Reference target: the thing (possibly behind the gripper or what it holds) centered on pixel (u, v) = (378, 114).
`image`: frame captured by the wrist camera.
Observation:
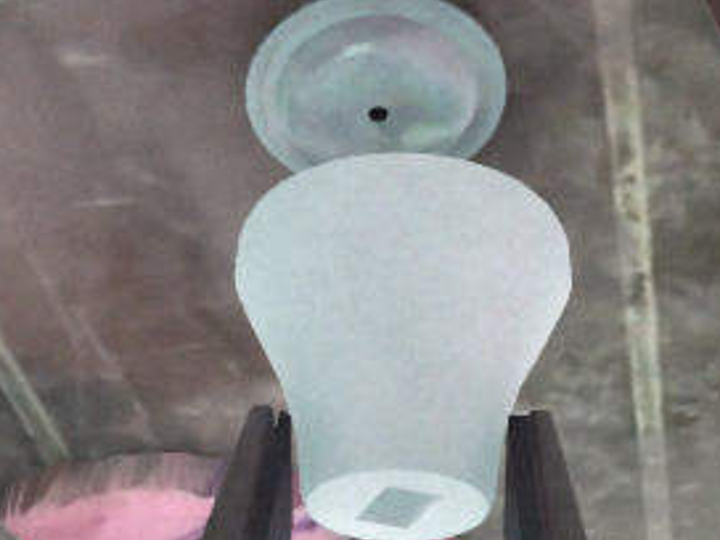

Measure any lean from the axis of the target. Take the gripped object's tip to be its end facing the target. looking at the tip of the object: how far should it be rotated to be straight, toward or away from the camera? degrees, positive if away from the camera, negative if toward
+11°

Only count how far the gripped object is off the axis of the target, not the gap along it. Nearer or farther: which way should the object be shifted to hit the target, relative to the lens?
Nearer

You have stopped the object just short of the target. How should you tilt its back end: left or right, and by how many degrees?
Right, 5°

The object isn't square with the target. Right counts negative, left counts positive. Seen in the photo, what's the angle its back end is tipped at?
5°

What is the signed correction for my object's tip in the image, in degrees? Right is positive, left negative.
-5°

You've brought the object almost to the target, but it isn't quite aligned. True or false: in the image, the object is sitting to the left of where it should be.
False
